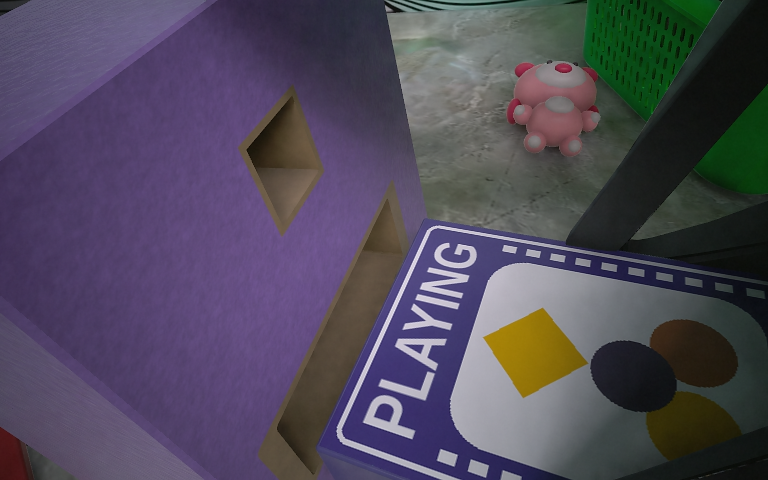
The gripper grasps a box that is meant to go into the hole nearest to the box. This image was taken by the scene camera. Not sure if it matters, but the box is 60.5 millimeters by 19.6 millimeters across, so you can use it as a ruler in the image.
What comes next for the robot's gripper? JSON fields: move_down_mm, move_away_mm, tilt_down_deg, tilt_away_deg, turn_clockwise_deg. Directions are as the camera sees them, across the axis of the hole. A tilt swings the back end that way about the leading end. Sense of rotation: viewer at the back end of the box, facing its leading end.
{"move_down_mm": -2.4, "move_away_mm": -0.7, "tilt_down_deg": -5, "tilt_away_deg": -2, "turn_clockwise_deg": 0}
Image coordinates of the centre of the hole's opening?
(354, 321)
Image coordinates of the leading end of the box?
(384, 337)
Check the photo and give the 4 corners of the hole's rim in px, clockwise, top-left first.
(387, 197), (403, 255), (313, 476), (275, 429)
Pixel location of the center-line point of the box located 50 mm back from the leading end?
(626, 401)
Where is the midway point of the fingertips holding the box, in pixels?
(564, 391)
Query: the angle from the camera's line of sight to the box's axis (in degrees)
72°
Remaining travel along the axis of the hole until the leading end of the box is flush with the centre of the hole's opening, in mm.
7.6 mm
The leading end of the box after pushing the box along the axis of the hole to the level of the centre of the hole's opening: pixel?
(354, 332)
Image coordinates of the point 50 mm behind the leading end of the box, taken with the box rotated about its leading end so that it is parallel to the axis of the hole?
(630, 379)
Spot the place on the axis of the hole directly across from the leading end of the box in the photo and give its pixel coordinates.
(385, 326)
